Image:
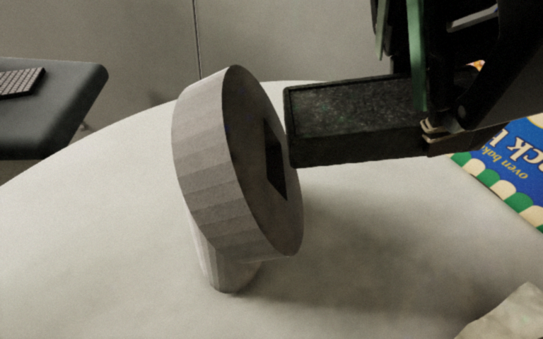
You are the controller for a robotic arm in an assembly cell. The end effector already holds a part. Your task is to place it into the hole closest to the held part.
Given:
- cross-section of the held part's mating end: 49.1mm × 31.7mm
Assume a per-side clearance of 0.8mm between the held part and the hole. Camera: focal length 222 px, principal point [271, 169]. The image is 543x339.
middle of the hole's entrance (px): [275, 158]
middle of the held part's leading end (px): [285, 128]
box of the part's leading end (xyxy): [281, 87, 289, 168]
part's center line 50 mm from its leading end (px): [359, 120]
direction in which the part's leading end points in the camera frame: [-0.99, 0.10, 0.06]
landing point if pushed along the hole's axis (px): [270, 133]
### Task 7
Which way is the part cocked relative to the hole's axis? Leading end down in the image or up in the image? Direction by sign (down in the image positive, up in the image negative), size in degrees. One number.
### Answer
-12
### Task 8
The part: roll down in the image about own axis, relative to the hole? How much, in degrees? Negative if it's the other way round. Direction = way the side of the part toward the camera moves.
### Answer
0
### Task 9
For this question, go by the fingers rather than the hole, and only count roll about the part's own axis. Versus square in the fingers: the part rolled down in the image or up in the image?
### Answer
down
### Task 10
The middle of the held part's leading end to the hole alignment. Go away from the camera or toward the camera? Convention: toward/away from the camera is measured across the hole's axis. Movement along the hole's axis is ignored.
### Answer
toward
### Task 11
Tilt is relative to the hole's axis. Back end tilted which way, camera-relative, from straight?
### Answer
Away from the camera.
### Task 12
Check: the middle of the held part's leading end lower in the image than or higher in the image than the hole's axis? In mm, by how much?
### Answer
higher, 17.3 mm
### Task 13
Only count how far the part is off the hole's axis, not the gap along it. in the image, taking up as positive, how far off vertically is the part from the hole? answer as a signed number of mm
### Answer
+17.3 mm
